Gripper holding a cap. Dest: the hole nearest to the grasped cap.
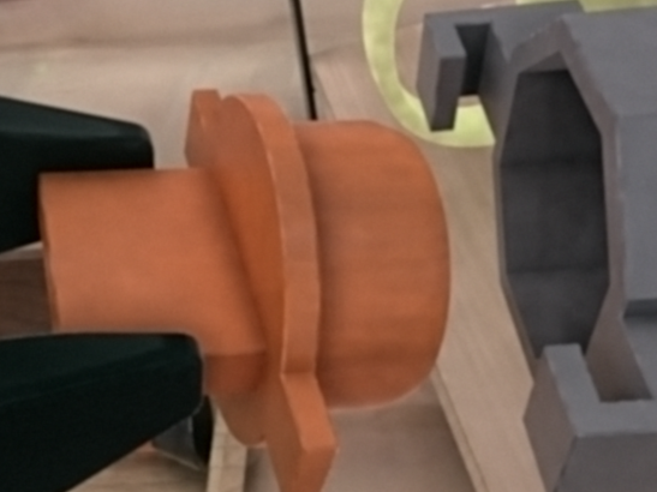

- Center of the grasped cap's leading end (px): [391, 263]
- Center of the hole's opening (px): [547, 216]
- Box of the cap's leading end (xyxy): [342, 126, 453, 398]
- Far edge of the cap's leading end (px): [342, 264]
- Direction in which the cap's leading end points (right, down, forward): [0.99, -0.06, 0.14]
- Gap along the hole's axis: 20.3 mm
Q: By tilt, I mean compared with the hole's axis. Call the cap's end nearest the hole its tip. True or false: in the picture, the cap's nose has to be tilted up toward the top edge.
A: True
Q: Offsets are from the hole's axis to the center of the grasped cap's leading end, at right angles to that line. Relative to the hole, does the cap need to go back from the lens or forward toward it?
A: Forward toward the lens, 1.3 mm.
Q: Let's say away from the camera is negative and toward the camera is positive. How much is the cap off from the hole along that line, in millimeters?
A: -1.3 mm
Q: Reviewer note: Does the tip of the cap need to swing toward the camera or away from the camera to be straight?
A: The tip needs to swing 13° toward the camera.
